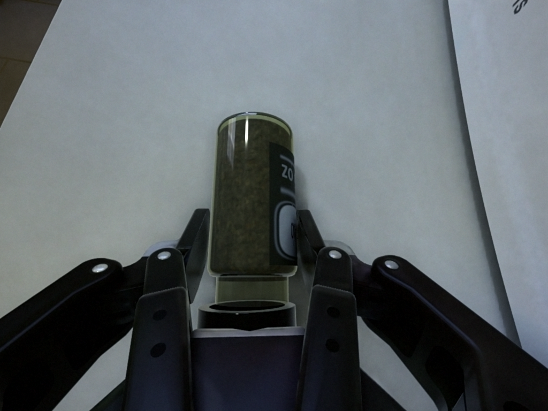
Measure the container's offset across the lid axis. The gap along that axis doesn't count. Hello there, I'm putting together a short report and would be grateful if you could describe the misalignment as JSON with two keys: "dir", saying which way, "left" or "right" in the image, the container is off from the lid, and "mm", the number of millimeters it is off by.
{"dir": "right", "mm": 2.2}
